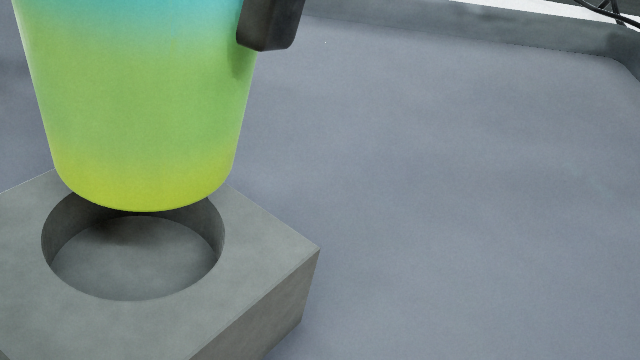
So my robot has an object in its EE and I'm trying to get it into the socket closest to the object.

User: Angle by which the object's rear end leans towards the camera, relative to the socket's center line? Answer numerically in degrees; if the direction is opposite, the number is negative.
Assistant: -1
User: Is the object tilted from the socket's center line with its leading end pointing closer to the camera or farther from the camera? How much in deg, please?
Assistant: closer, 1°
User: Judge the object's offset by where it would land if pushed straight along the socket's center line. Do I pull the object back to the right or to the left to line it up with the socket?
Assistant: left
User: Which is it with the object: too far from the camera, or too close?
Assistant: Too far from the camera, 7 mm.
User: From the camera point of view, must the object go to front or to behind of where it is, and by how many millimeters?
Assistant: To front, 7 mm
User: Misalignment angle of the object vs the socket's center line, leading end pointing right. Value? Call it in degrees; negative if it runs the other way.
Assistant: 1
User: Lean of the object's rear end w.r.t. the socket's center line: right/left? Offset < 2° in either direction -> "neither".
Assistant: neither
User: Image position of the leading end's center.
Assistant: [146, 158]
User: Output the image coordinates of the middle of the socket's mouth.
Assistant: [136, 231]
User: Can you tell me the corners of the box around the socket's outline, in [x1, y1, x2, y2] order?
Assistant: [40, 175, 225, 301]
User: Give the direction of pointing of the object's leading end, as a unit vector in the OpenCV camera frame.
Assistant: [-0.17, 0.77, 0.62]
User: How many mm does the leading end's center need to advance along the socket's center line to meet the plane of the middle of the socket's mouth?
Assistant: 24 mm
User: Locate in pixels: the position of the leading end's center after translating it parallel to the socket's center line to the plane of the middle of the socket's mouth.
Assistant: [146, 215]
